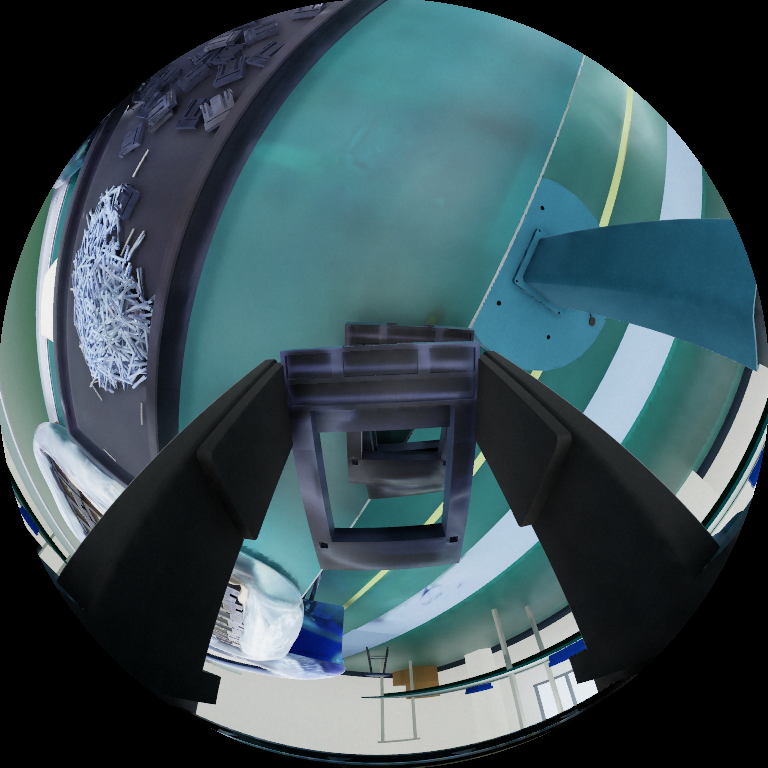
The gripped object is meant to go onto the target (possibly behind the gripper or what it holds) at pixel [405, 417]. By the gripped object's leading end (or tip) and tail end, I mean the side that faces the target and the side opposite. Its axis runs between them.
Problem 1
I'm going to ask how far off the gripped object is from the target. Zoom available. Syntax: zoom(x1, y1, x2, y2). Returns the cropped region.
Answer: zoom(190, 230, 610, 650)
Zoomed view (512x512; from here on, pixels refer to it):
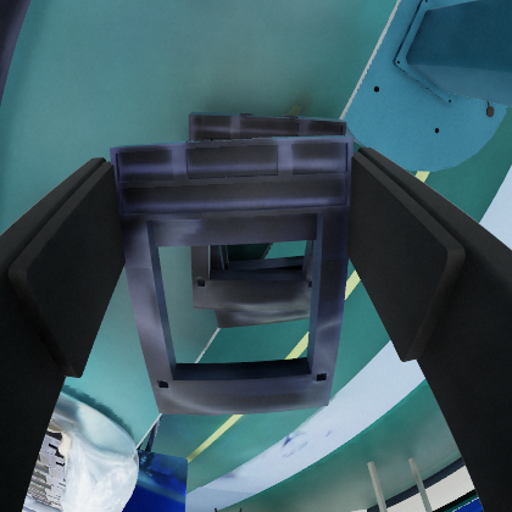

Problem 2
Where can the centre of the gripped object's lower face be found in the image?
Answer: (238, 295)

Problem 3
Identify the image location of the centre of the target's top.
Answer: (262, 228)

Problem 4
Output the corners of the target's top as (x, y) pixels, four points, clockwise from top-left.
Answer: (187, 113), (347, 121), (315, 309), (192, 309)

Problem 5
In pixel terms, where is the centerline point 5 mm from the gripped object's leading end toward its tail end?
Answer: (238, 305)

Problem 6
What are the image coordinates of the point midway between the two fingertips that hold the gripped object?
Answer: (233, 200)

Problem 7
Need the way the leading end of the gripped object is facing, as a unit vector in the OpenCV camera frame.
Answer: [-0.02, -0.20, 0.98]

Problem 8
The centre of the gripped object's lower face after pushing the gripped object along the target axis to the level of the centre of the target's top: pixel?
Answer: (236, 228)

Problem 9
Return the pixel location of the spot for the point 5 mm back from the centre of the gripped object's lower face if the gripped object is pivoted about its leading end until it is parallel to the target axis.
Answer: (238, 308)

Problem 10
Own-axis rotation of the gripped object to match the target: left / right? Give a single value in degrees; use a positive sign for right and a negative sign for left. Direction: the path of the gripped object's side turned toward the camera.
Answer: 4

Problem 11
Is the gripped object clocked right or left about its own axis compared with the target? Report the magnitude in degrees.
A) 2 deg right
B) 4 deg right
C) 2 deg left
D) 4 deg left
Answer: D

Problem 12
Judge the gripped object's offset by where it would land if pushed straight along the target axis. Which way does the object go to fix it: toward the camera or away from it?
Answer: Away from the camera, 1 mm.

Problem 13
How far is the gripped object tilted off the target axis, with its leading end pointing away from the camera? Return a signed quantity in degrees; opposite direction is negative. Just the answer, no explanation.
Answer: 9

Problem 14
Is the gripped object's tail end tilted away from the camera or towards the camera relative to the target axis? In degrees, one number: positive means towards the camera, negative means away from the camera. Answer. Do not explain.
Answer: 9

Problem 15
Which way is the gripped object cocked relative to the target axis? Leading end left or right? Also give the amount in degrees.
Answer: Left, 1 deg

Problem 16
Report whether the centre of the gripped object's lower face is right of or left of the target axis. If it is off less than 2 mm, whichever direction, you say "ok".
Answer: Left
